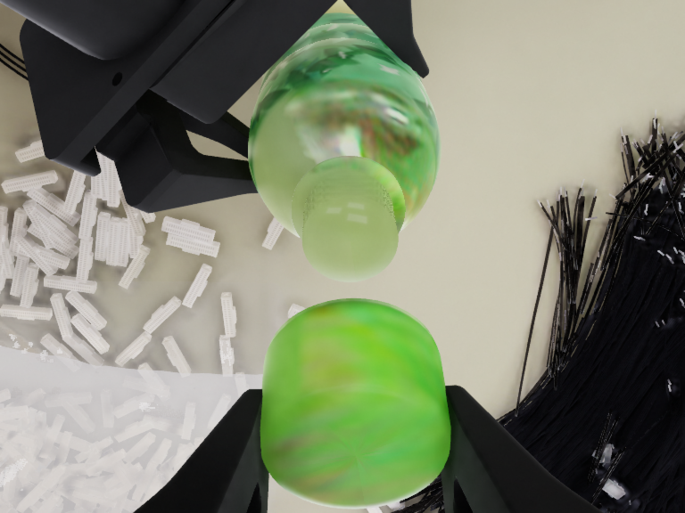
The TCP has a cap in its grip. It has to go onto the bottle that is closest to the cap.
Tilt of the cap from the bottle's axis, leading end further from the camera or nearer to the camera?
Nearer
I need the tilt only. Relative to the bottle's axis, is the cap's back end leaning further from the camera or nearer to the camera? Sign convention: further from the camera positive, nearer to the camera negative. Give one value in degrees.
7
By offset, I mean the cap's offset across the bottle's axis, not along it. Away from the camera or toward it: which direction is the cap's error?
Toward the camera.
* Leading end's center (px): (352, 364)
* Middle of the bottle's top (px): (350, 241)
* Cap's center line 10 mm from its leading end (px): (353, 408)
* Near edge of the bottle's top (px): (348, 196)
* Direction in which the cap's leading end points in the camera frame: [-0.02, -0.59, 0.80]
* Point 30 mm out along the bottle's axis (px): (353, 307)
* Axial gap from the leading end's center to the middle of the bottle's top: 60 mm
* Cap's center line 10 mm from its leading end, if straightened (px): (353, 403)
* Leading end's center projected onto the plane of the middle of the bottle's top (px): (346, 212)
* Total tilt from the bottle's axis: 7 deg
